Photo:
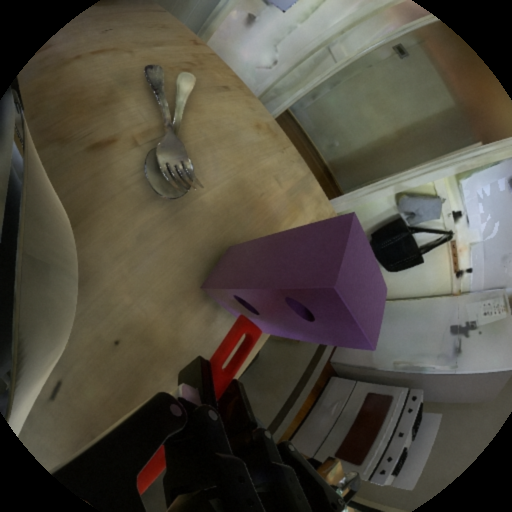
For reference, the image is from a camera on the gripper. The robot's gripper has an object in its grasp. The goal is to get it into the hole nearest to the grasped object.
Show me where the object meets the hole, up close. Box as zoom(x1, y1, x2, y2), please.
zoom(190, 270, 330, 410)
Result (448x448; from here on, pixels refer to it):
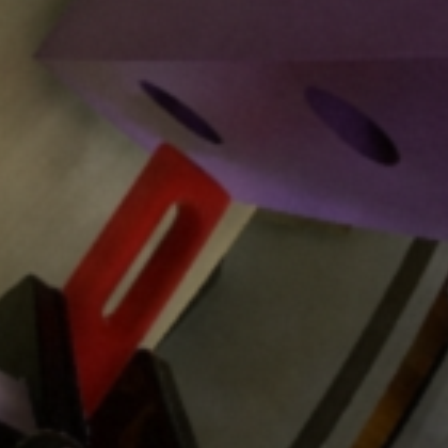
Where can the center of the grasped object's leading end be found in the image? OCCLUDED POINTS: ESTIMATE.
(202, 168)
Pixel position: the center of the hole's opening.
(183, 114)
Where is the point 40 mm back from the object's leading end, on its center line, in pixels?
(90, 333)
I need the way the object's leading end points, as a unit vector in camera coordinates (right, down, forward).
[0.52, -0.70, 0.49]
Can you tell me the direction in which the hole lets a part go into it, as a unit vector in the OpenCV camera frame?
[0.45, -0.74, 0.50]
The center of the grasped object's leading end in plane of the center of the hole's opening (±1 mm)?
No
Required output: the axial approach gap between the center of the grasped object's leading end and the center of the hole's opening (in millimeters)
6.6 mm
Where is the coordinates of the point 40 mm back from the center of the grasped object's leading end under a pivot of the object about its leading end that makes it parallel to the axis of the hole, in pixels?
(104, 341)
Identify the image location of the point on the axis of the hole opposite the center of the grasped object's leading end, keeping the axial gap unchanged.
(167, 142)
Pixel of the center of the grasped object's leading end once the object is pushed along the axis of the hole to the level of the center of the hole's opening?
(217, 141)
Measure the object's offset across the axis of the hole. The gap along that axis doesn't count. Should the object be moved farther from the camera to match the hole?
No
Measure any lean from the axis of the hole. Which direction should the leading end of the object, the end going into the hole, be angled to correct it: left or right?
left
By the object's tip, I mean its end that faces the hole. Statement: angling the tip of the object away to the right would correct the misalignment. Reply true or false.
false
